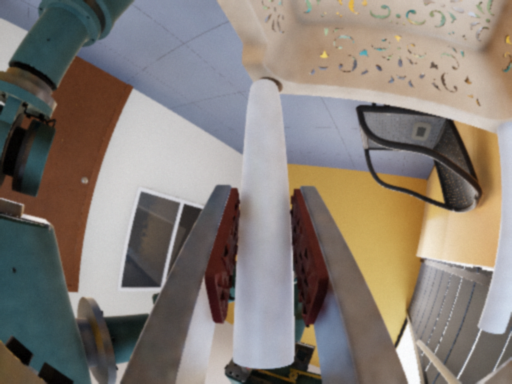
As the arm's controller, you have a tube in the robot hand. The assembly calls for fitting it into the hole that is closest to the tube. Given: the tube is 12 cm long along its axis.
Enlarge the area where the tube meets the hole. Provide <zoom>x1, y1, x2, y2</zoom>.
<zoom>170, 10, 350, 190</zoom>
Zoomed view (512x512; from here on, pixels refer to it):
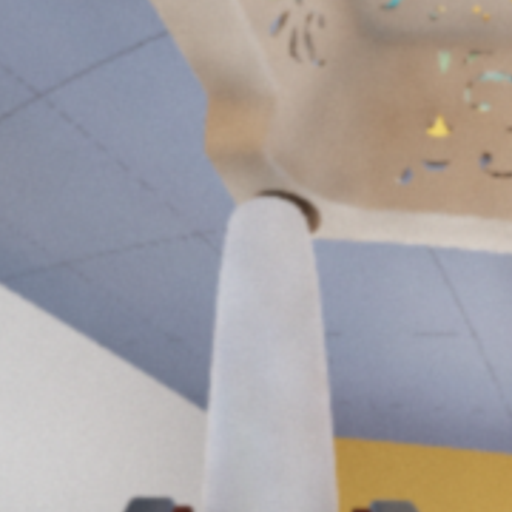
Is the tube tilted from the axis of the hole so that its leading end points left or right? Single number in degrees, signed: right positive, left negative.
-10
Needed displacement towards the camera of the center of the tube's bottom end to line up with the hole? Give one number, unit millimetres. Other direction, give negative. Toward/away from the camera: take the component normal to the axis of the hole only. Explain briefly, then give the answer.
Leading end at [267, 228], hole at [283, 214]
Gap along the axis ≈ 11.5 mm
Pushed straight in, it lands at [281, 183]
Its miss has a component of 28.5 px closer to the camera
Scale that way ≈ 2.76 px/mm
Offset = 28.5 / 2.76 = 10.3 mm
Answer: -10.3
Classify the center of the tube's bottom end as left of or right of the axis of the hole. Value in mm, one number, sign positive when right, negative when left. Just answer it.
-2.2
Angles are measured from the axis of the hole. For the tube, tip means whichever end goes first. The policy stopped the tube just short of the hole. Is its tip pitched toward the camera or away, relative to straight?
Its tip is pitched away from the camera.
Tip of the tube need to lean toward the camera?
Yes
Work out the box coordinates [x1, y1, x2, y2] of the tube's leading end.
[227, 195, 307, 258]
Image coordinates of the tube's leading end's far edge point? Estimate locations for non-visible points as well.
[261, 258]
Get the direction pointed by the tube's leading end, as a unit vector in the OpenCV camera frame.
[0.02, -0.87, 0.49]
